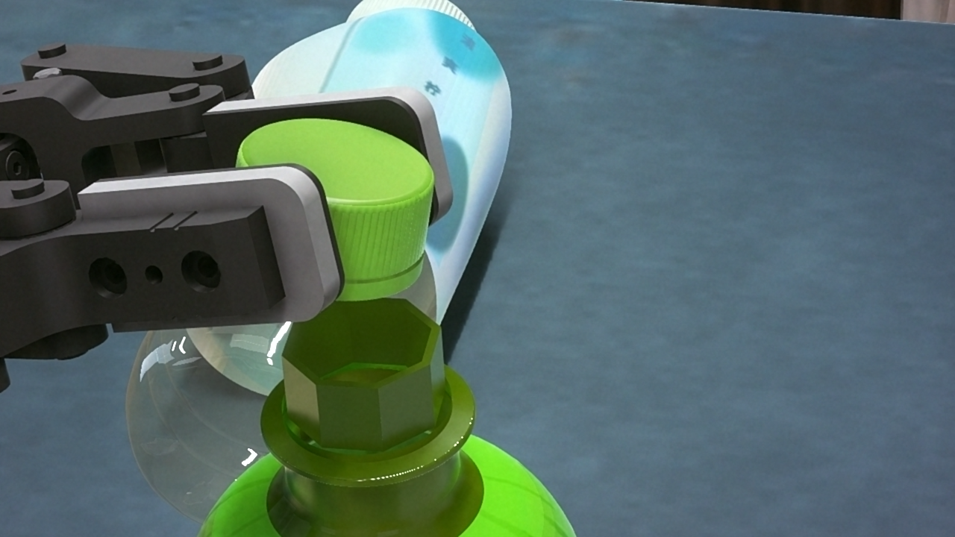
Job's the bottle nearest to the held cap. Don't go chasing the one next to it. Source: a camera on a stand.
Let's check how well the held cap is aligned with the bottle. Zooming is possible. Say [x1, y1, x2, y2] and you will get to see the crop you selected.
[90, 100, 440, 450]
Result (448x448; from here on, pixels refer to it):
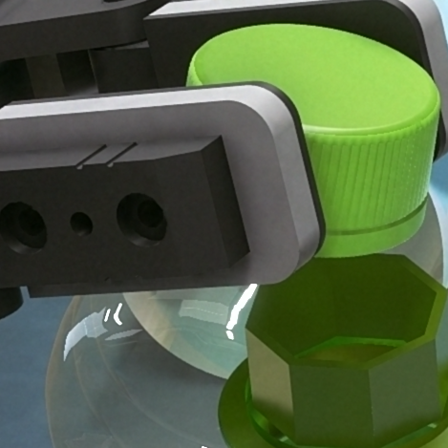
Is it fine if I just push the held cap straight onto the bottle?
No. Tilt the held cap's back end 13° left and 7° towards the camera, pivoting on its lower end. Move the held cap 4.6 mm right. Then push it straight on.
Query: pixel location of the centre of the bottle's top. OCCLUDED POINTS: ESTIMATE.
(346, 308)
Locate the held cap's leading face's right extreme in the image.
(424, 209)
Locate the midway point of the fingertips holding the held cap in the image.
(319, 129)
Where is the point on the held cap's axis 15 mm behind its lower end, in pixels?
(315, 82)
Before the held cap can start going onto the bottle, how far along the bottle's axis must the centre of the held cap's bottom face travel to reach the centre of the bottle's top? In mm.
16.7 mm
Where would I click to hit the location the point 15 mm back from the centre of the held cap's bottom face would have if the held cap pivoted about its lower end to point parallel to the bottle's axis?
(287, 89)
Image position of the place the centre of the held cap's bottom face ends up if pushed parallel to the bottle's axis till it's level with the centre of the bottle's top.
(308, 309)
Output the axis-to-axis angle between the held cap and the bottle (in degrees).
15°
